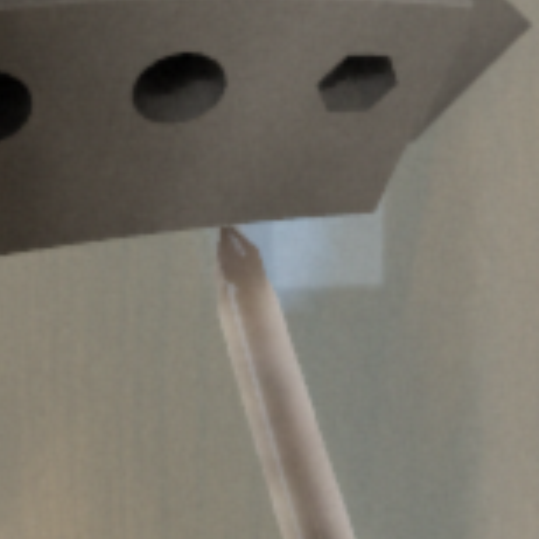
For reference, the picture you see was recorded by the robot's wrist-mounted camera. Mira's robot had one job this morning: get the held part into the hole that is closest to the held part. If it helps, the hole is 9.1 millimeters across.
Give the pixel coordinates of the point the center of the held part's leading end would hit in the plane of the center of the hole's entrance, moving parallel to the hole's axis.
(186, 99)
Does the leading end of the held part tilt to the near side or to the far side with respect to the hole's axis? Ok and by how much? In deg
Near side, 1°
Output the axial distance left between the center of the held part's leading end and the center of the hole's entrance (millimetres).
16.7 mm
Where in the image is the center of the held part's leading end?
(225, 229)
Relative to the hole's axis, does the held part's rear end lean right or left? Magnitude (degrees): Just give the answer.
Left, 1°
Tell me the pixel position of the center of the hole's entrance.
(179, 89)
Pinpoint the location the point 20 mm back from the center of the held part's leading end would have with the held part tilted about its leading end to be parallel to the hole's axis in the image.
(291, 440)
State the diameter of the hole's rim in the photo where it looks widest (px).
96 px
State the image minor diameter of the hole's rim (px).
68 px
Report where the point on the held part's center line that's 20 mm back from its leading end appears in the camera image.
(288, 442)
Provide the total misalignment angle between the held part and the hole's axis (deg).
1°
